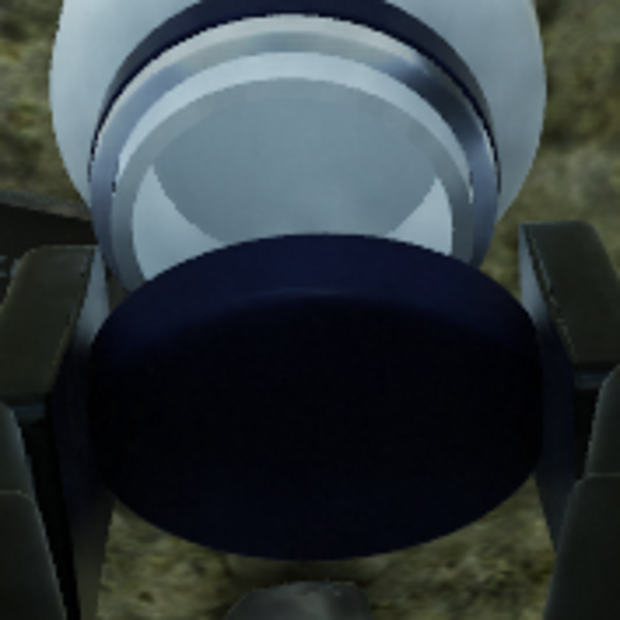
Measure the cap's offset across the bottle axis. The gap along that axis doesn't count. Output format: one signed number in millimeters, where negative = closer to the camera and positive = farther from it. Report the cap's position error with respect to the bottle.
2.8
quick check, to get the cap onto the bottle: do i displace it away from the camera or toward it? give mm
toward the camera, 2.8 mm
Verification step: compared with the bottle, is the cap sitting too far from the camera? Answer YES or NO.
YES
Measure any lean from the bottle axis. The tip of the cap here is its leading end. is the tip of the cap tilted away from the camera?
no
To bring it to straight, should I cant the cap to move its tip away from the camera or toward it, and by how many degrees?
Tip away from the camera, 14°
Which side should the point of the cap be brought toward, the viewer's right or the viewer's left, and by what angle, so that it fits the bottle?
The viewer's right, 3°
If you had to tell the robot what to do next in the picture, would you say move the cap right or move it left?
I'd say move it left.
